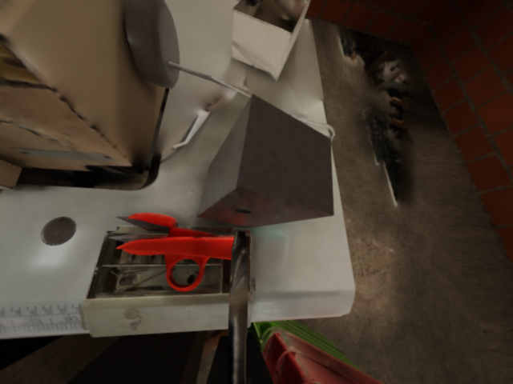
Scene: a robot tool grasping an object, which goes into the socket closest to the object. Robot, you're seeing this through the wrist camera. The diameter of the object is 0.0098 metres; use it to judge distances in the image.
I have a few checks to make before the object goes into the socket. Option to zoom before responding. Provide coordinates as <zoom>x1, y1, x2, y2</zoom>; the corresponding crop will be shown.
<zoom>170, 180, 300, 310</zoom>
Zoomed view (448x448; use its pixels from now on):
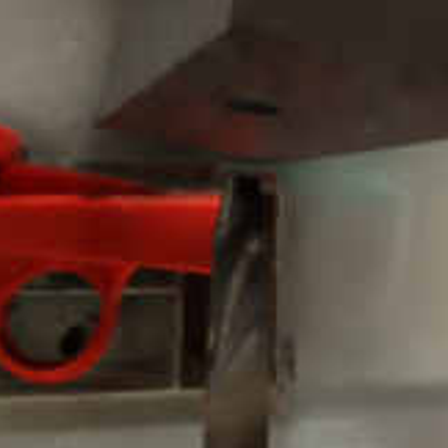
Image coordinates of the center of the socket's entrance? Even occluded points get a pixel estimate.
(252, 108)
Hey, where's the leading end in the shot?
(243, 177)
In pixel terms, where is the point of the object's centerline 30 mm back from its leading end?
(238, 367)
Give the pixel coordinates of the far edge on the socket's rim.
(251, 114)
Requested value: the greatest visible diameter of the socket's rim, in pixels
58 px
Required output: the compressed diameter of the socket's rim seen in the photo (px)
13 px
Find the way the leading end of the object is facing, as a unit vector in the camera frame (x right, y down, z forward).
[-0.01, -0.94, 0.34]
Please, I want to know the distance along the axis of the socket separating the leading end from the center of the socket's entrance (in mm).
13.2 mm
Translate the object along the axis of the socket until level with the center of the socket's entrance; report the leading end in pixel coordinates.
(254, 106)
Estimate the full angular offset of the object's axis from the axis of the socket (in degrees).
7 degrees
